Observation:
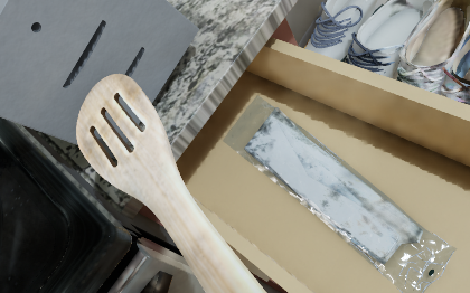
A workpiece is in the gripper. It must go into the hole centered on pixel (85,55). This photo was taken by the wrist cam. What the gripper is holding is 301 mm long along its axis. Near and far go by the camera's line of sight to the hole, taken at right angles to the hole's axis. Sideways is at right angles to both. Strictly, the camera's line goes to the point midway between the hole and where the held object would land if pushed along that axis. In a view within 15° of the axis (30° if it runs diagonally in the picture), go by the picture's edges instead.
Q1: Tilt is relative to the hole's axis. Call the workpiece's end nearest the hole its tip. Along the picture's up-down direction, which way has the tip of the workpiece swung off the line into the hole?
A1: Upward
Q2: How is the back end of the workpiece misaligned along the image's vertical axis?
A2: Tilted down
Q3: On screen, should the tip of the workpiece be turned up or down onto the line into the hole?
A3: down
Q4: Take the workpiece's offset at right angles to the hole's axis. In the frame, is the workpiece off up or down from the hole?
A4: down
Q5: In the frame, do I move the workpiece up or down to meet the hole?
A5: up
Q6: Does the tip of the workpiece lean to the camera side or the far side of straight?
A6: It leans to the far side, by 2°.
